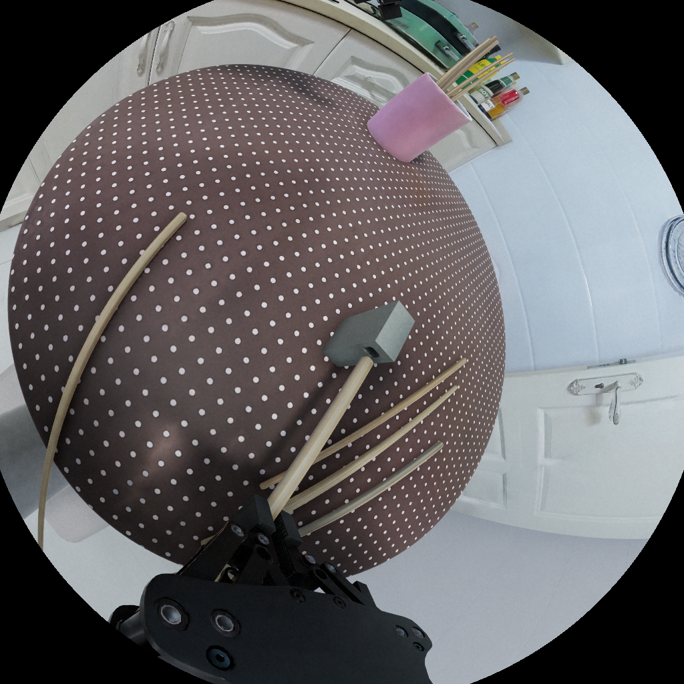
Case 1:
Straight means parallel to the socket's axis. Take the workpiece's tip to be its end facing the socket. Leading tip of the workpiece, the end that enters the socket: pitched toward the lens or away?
Away

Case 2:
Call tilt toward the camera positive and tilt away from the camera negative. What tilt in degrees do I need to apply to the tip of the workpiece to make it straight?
+6.7°

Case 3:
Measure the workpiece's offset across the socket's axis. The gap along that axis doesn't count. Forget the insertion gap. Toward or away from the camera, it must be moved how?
Toward the camera

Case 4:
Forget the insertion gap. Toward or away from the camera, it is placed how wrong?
Too far away from the camera

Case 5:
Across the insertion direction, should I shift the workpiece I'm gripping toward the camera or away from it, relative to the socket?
I should shift it toward the camera.
